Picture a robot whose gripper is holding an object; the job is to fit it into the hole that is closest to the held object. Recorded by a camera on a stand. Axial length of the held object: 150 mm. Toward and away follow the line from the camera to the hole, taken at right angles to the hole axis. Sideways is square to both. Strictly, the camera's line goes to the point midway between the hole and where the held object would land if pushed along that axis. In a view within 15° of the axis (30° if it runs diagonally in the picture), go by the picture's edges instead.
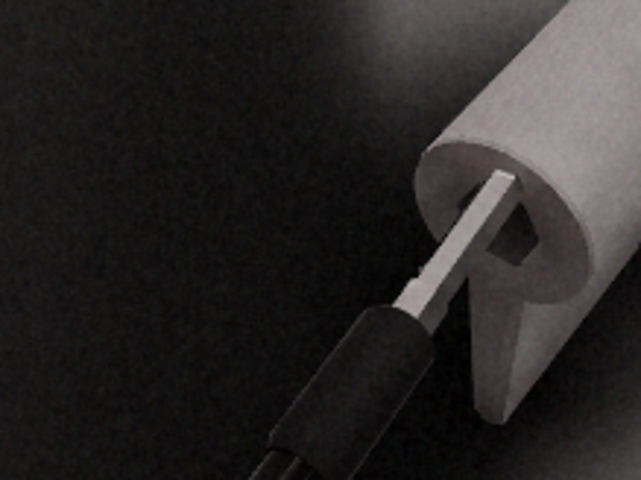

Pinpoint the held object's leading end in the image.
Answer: x=510, y=179
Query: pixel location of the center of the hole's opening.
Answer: x=498, y=225
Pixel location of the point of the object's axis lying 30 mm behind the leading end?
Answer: x=334, y=414
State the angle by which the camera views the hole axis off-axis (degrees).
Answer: 54.8 deg
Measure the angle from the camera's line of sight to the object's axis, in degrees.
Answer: 50.2 deg
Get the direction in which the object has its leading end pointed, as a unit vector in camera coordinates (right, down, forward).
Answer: [0.52, -0.65, 0.55]
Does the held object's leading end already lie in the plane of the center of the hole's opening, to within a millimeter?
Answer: yes
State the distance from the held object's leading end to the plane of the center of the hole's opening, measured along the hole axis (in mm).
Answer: 0 mm
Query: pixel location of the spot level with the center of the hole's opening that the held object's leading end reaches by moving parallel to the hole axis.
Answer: x=512, y=176
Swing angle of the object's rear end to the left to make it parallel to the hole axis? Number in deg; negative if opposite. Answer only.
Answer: 3.7
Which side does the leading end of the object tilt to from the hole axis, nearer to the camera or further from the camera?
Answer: further
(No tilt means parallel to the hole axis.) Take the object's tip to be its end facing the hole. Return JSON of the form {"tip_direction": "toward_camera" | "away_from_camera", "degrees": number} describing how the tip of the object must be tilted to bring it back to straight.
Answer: {"tip_direction": "toward_camera", "degrees": 2.7}
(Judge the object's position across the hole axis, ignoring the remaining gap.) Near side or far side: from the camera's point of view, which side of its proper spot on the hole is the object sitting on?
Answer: Near side
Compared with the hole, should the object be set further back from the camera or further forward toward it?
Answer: Further back
